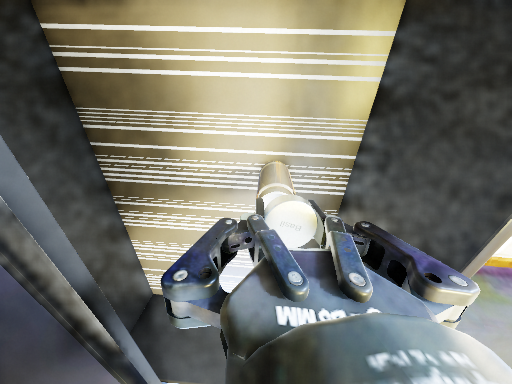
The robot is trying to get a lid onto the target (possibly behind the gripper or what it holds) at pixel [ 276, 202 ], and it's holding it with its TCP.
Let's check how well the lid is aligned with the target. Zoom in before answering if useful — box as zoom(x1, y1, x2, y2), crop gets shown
zoom(220, 150, 340, 270)
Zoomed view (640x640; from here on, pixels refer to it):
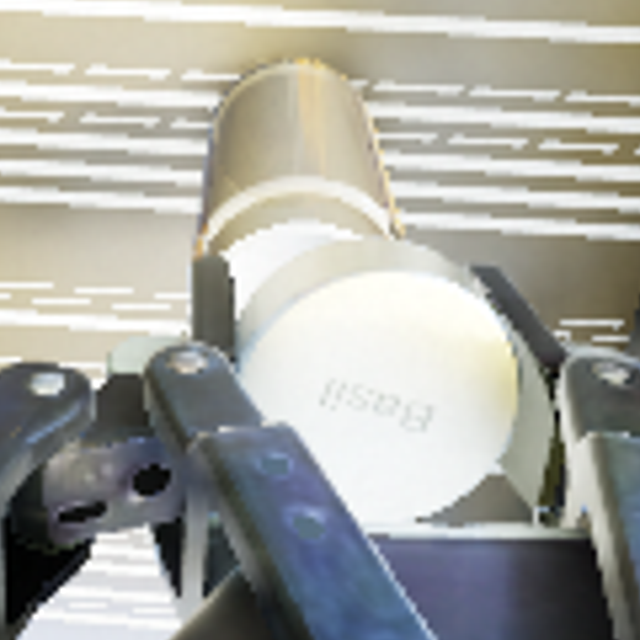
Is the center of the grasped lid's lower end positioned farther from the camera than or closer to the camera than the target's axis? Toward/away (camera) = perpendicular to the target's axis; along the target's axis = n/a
Closer
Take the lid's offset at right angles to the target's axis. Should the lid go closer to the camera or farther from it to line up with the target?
Farther
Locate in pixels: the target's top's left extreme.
(194, 291)
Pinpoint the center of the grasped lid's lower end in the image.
(360, 362)
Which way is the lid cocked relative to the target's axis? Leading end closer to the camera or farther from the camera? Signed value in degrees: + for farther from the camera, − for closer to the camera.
9
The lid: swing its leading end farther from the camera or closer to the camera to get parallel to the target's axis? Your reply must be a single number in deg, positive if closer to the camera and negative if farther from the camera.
9
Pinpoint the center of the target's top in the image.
(299, 280)
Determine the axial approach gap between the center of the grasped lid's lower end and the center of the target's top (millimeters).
34.8 mm
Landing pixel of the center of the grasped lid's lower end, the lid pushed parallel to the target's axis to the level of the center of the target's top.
(344, 255)
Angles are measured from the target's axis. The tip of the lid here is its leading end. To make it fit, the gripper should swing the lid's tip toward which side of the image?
Right
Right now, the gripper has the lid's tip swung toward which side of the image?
Left
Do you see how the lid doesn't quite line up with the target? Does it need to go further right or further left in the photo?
It needs to go further left.
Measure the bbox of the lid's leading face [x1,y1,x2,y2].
[225, 236, 496, 477]
